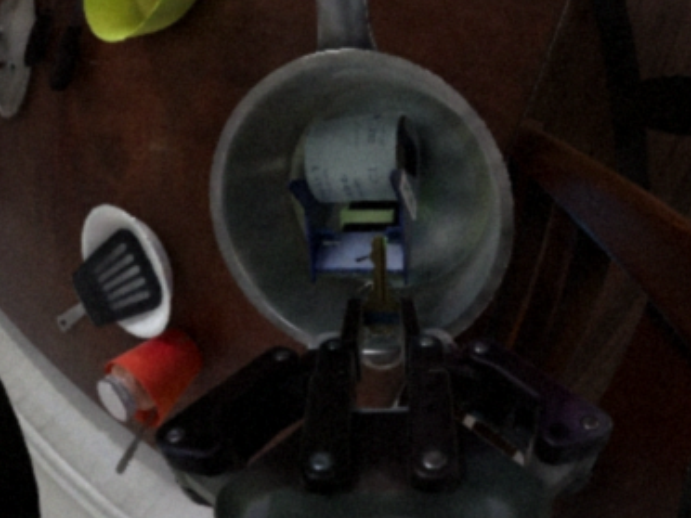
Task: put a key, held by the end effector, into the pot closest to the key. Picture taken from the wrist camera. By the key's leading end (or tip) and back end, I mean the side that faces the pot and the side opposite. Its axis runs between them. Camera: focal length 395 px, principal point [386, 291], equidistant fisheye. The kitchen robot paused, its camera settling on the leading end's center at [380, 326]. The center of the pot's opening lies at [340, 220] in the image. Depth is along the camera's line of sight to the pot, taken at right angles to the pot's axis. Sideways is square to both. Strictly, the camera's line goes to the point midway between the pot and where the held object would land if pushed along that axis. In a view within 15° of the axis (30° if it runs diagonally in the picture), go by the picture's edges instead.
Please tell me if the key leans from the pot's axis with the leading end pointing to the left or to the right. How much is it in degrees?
left, 13°
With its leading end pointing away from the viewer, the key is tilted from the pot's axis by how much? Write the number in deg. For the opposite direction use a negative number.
+12
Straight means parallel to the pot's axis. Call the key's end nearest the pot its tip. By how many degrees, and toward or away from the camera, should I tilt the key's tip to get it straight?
12 degrees, toward the camera.
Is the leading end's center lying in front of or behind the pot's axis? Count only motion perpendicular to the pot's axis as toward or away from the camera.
behind
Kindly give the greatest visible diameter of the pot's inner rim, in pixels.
309 px
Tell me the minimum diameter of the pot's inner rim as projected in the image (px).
281 px
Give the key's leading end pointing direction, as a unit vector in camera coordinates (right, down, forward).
[-0.01, -0.43, 0.90]
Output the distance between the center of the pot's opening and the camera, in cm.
18.1 cm
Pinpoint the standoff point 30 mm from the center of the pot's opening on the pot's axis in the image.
[310, 241]
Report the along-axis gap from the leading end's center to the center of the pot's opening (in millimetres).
7 mm
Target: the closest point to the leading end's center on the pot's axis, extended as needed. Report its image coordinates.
[334, 224]
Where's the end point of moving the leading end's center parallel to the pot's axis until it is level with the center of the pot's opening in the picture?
[384, 319]
